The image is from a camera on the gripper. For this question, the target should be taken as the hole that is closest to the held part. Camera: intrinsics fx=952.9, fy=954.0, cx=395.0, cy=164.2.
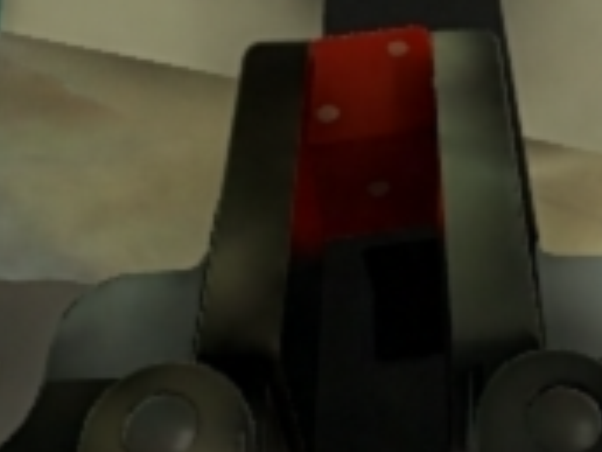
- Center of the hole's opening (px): [426, 294]
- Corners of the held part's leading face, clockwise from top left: [297, 141], [428, 124], [453, 225], [310, 246]
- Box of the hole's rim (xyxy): [359, 230, 502, 364]
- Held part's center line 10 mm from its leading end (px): [367, 121]
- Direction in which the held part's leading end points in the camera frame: [0.04, 0.67, 0.74]
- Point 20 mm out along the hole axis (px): [398, 199]
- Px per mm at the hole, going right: 7.6
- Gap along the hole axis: 22.1 mm
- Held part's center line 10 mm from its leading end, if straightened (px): [353, 122]
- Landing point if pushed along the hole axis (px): [406, 288]
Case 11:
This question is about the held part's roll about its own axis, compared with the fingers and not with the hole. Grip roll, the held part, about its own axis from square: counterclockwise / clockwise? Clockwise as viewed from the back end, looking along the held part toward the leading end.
Counterclockwise
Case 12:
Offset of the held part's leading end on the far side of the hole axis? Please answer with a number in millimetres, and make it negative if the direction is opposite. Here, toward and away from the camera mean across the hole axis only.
1.9
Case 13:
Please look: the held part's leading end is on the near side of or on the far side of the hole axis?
Far side
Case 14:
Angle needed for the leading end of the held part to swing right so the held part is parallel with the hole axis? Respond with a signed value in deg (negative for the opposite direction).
8
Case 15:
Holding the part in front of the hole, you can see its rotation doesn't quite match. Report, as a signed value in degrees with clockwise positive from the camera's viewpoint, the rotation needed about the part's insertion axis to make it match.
+7 degrees
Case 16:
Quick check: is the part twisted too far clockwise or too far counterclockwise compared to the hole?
counterclockwise
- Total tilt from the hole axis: 9°
